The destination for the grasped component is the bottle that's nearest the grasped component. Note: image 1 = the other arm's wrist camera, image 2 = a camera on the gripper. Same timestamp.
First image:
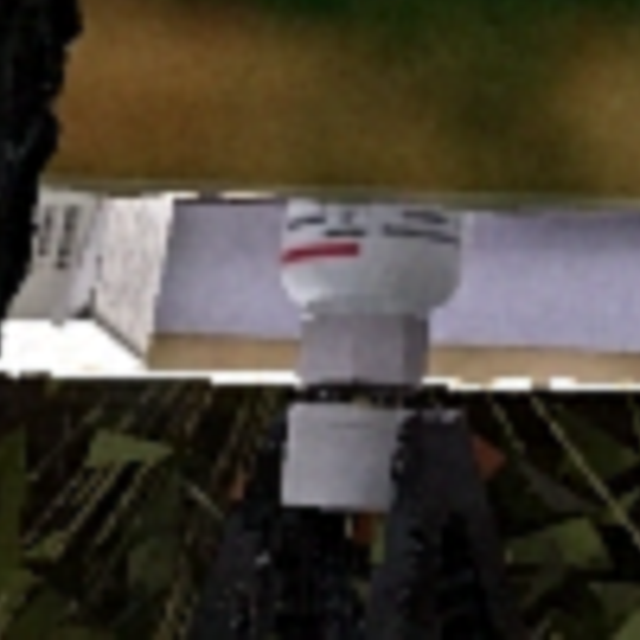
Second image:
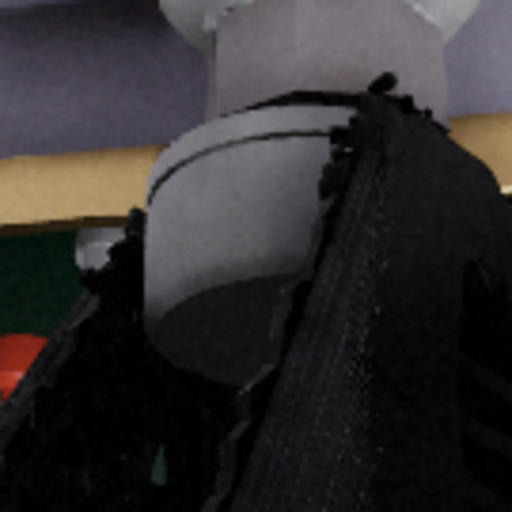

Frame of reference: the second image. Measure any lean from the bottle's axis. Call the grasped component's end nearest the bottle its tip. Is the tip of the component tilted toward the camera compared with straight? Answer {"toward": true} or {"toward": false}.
{"toward": false}

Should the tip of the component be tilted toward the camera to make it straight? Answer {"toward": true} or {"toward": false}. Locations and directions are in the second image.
{"toward": true}

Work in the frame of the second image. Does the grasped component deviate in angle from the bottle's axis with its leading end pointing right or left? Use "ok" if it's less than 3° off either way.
ok
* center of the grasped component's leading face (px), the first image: (372, 408)
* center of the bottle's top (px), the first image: (359, 388)
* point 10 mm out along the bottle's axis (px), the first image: (352, 451)
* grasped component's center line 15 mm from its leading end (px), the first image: (359, 504)
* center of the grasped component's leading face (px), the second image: (300, 184)
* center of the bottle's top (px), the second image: (326, 145)
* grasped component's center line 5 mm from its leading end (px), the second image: (302, 231)
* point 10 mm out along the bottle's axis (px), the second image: (329, 244)
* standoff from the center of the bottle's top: 0.32 cm
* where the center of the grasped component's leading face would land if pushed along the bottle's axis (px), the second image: (299, 153)
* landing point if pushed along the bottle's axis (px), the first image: (374, 388)

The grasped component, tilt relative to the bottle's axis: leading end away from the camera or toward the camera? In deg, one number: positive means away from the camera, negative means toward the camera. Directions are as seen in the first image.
-5

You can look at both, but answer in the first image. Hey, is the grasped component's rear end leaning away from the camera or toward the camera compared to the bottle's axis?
away
